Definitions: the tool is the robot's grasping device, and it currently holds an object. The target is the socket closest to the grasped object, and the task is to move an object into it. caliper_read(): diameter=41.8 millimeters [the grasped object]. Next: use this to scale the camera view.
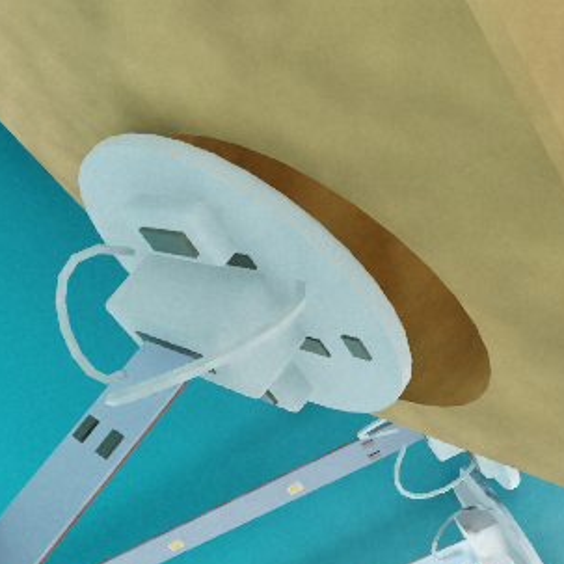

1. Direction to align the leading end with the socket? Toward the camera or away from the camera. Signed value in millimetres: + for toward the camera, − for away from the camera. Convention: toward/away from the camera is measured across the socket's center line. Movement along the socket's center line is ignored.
1
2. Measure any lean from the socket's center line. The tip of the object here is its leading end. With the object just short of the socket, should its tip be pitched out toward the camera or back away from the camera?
Out toward the camera
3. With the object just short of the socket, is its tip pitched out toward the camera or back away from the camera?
Back away from the camera
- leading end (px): x=235, y=275
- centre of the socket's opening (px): x=293, y=280
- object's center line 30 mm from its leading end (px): x=62, y=486
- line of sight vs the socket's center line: 69°
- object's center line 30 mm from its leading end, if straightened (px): x=63, y=487
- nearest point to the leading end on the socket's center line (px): x=275, y=302
